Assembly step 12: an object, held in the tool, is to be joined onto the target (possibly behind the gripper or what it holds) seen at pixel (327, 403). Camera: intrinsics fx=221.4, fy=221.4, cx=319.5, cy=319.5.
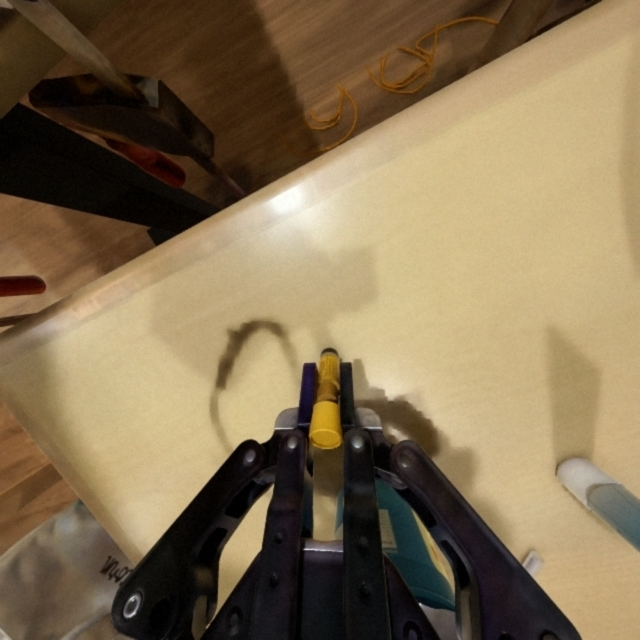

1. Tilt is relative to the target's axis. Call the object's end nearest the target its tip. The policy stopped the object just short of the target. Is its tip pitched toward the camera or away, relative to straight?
Its tip is pitched toward the camera.
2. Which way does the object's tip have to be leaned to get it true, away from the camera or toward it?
Away
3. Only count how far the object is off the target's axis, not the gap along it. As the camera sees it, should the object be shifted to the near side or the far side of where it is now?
the near side
